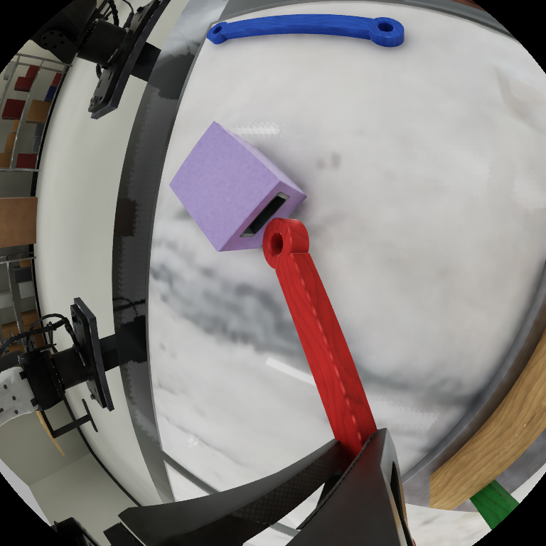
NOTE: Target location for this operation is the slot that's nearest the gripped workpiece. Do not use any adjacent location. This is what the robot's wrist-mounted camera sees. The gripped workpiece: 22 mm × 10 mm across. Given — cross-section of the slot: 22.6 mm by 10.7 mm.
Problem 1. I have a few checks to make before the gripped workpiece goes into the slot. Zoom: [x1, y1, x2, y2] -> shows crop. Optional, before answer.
[150, 150, 410, 410]
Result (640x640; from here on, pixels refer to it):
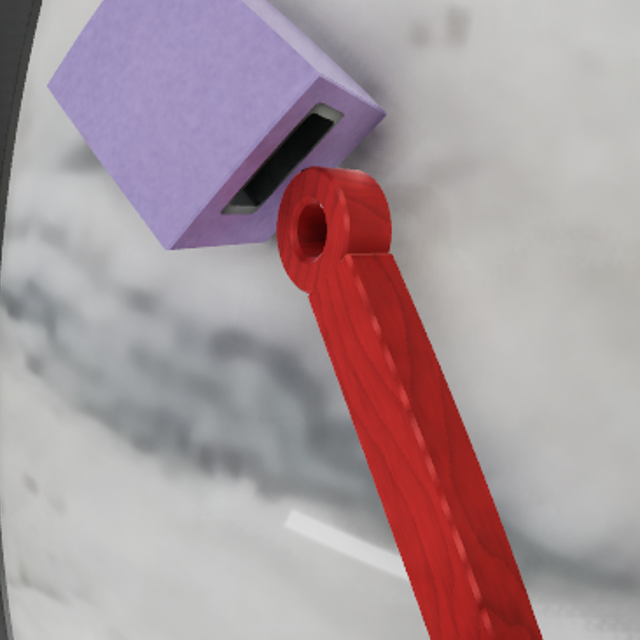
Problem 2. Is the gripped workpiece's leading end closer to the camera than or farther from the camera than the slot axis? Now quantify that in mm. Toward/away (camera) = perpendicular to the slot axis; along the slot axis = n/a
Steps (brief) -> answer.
Leading end at x=311, y=182, slot at x=283, y=162
Gap along the axis ≈ 5.3 mm
Pushed straight in, it lands at x=293, y=162
Its miss has a component of 7.1 px farther from the camera
Scale that way ≈ 2.04 px/mm
Offset = 7.1 / 2.04 = 3.5 mm
Final answer: 3.5 mm farther
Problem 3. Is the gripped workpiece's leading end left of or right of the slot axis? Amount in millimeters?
1.4 mm right
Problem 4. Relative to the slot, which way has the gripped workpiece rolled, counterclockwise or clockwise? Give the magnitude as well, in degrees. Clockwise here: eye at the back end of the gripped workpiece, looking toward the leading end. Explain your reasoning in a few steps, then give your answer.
Across its leading end, its midline runs from x=288, y=180 to x=333, y=183
Matched to the slot, that would run from x=295, y=173 to x=326, y=190
So it's rolled about 24° counterclockwise
Final answer: 24 deg counterclockwise
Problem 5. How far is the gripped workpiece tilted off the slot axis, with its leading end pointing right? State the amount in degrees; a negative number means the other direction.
16
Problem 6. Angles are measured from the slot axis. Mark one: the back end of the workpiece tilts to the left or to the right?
left
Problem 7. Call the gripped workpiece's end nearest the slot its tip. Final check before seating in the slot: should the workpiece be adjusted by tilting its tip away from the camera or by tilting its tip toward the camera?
It should be adjusted by tilting its tip 16° toward the camera.
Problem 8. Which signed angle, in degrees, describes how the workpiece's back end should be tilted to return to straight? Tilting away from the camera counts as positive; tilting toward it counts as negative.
+16°
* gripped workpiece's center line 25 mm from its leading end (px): x=359, y=299
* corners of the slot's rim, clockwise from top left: x=312, y=112, x=335, y=122, x=258, y=206, x=229, y=205
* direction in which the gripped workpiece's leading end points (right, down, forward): [-0.31, -0.87, 0.38]
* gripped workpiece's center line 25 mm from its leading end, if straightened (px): x=400, y=283
